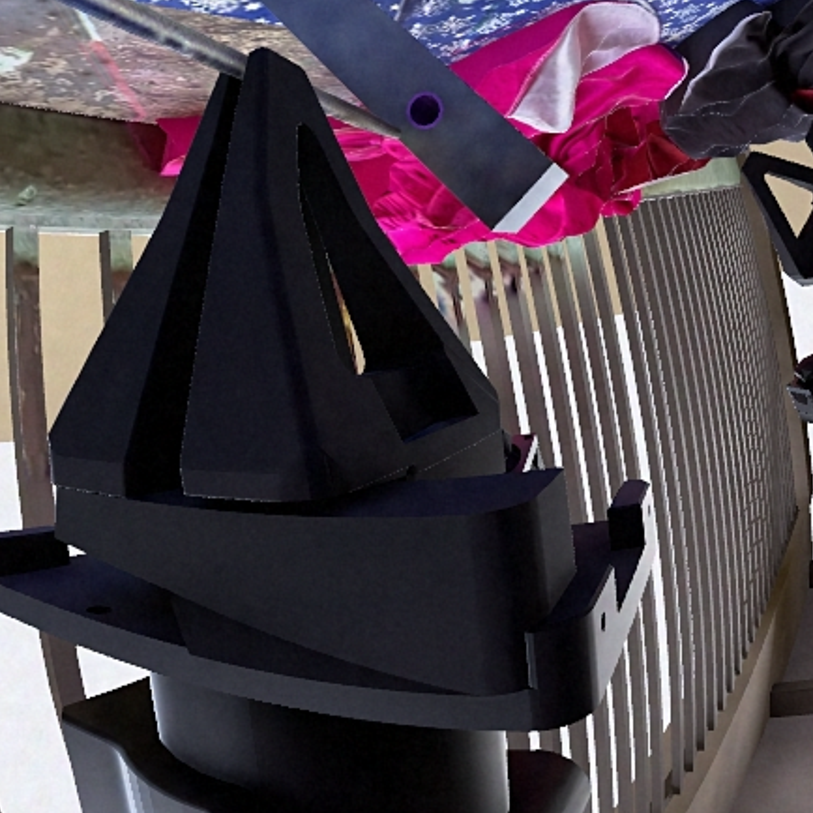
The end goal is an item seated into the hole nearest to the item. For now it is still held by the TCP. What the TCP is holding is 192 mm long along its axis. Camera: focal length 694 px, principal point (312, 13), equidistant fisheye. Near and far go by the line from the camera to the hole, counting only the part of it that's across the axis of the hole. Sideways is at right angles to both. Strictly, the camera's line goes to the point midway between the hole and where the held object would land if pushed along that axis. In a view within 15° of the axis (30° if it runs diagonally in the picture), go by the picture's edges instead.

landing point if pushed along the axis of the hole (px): (398, 134)
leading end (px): (398, 134)
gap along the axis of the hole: 0.0002 m
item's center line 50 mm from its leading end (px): (291, 88)
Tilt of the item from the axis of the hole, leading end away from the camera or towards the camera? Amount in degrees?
towards, 6.5 degrees
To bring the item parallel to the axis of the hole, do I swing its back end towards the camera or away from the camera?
towards
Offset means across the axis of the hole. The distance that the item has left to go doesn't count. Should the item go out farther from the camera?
No
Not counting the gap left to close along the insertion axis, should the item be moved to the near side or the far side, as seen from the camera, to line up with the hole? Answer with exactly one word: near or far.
near
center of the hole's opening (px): (424, 110)
